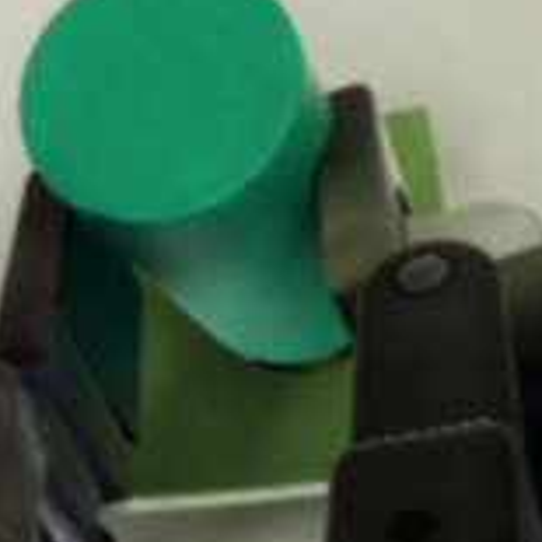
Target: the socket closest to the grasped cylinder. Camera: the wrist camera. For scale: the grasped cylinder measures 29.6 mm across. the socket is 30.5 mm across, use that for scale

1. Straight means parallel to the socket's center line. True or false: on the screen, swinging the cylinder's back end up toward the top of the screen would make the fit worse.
True

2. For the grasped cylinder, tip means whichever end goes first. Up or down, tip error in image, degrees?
Down 4°

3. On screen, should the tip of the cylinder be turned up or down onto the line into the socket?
up
